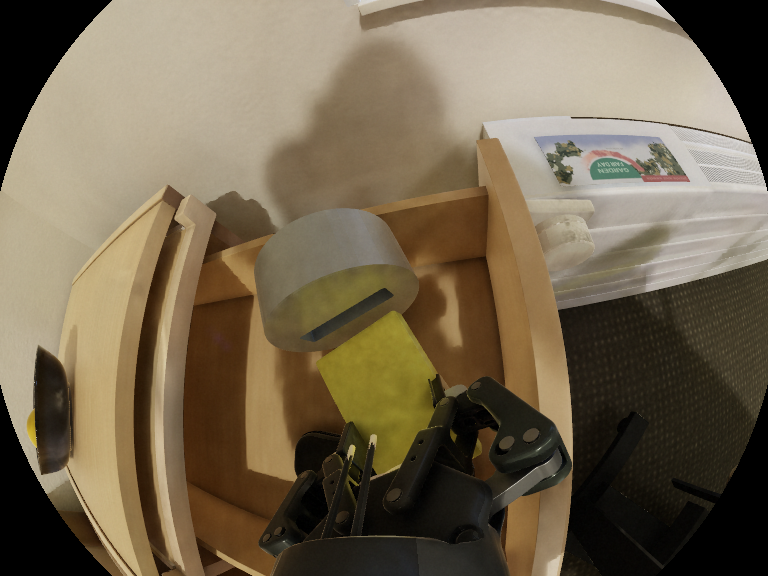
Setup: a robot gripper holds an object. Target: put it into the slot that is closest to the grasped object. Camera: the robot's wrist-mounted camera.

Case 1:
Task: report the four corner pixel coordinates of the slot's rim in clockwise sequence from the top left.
(298, 338), (383, 286), (394, 295), (314, 342)
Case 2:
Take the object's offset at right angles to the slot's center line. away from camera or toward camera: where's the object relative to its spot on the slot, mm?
away from camera, 14.2 mm
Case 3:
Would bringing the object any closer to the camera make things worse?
No
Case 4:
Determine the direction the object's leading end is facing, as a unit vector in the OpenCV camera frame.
[-0.50, -0.79, 0.35]
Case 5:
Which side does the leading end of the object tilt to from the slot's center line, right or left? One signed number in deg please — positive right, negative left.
-7
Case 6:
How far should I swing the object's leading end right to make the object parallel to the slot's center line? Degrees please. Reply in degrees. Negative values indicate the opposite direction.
7
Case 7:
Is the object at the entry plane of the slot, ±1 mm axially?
No
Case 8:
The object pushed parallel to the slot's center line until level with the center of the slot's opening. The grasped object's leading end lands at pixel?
(351, 324)
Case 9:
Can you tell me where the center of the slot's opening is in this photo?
(345, 317)
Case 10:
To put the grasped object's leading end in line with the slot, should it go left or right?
Left
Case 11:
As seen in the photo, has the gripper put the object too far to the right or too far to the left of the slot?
It has put it too far to the right.
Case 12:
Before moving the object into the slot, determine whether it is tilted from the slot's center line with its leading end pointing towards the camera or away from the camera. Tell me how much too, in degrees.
5° towards
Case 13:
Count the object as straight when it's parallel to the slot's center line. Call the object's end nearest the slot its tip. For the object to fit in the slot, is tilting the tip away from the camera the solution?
Yes
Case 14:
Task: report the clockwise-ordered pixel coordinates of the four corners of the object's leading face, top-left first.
(314, 361), (392, 308), (400, 312), (326, 361)
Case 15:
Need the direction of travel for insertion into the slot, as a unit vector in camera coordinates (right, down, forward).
[-0.38, -0.81, 0.45]
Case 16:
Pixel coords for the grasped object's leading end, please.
(356, 337)
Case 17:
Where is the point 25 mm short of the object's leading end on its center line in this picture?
(373, 367)
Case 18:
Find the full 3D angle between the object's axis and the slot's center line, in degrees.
9
